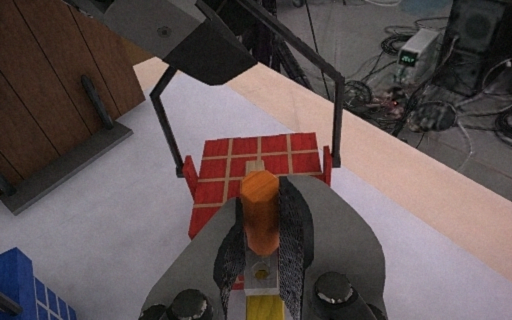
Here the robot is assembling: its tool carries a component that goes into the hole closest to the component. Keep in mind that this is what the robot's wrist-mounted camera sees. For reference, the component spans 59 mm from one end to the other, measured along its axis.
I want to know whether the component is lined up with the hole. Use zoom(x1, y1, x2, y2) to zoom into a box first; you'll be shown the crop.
zoom(220, 200, 320, 300)
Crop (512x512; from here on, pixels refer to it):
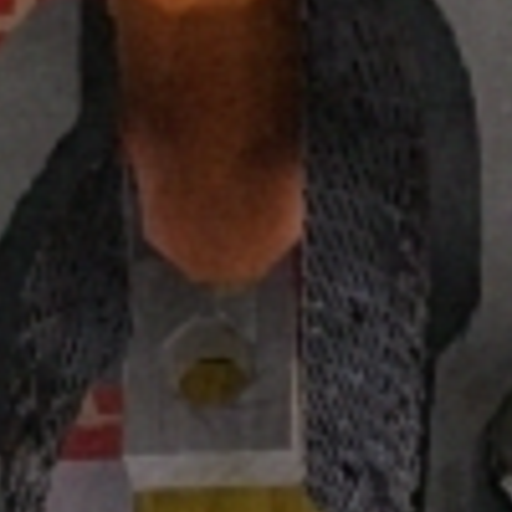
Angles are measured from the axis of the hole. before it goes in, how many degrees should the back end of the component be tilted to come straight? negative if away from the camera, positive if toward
-8.4°
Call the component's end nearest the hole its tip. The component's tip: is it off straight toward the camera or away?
Away, by 8.4°.
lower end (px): [229, 279]
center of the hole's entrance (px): [208, 363]
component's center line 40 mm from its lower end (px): [213, 65]
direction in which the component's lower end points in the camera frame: [0.05, 0.61, 0.79]
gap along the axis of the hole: 11.8 mm
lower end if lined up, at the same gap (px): [195, 300]
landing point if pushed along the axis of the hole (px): [241, 343]
